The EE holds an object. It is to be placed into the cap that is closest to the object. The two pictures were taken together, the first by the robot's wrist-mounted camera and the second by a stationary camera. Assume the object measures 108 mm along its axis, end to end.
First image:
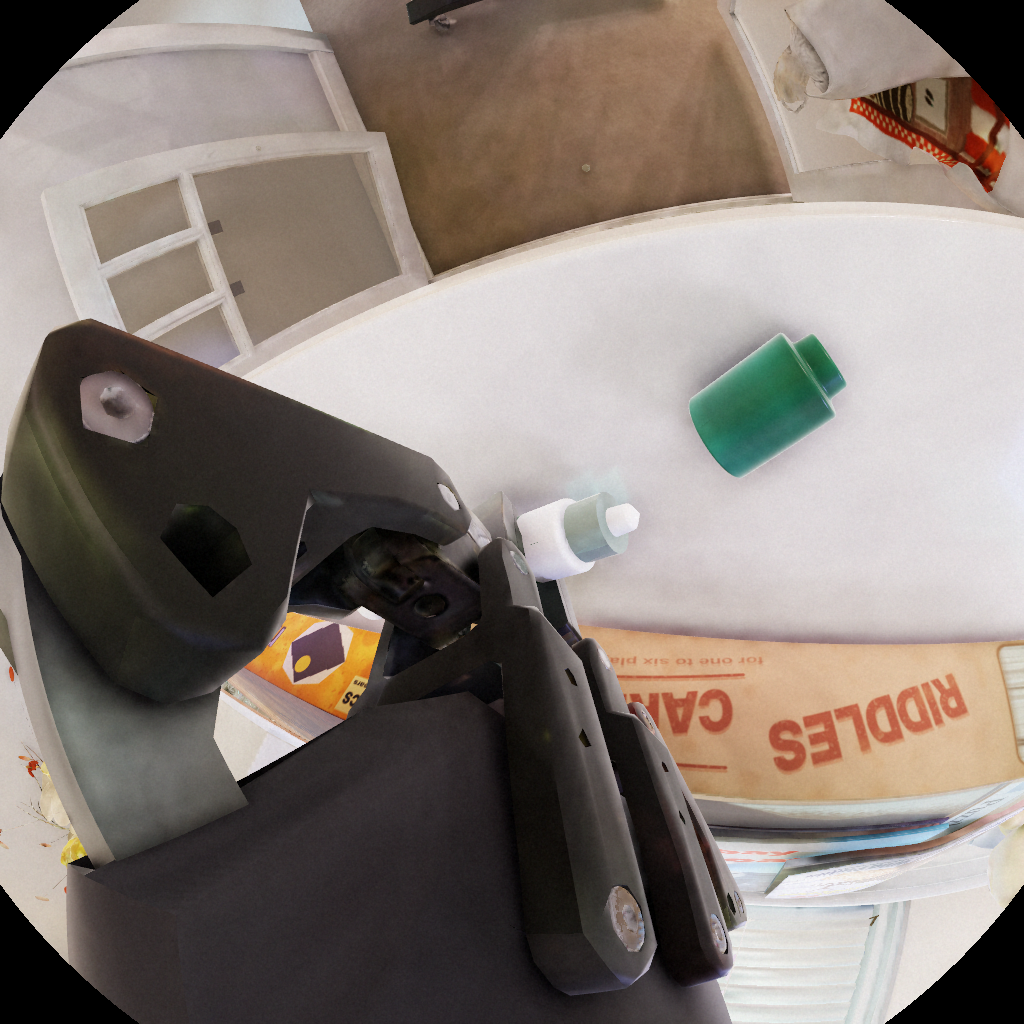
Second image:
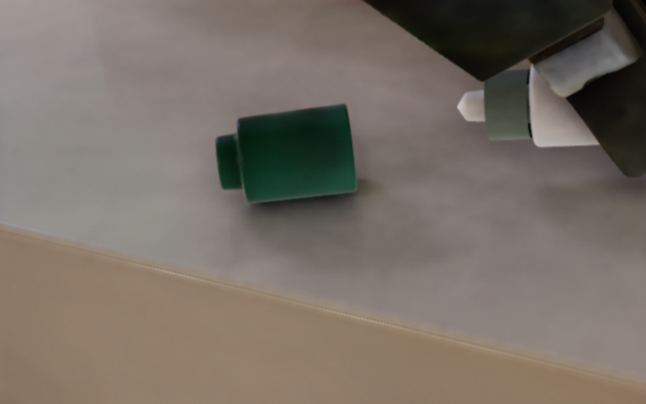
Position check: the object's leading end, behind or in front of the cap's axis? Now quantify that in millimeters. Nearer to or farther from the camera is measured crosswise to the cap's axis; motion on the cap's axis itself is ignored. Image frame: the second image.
0.3 mm in front

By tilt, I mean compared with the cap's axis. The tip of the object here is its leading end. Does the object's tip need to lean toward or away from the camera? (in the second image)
It needs to lean toward the camera.

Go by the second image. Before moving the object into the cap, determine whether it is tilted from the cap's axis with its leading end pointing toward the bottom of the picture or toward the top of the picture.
Up

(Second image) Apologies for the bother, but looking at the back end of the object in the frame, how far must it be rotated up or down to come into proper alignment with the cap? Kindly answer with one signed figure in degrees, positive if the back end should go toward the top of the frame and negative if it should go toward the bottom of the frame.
+5°
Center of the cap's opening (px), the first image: (717, 437)
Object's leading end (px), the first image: (639, 513)
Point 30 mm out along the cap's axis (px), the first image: (613, 505)
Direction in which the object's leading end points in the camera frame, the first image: [0.74, -0.29, -0.60]
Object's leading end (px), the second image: (456, 107)
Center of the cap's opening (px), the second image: (351, 147)
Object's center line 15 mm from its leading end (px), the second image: (528, 103)
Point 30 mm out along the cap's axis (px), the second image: (493, 130)
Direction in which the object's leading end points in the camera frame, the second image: [-0.97, 0.03, 0.24]
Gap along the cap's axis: 22.9 mm
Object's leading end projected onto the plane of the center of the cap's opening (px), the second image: (348, 120)
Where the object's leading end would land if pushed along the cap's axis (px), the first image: (725, 460)
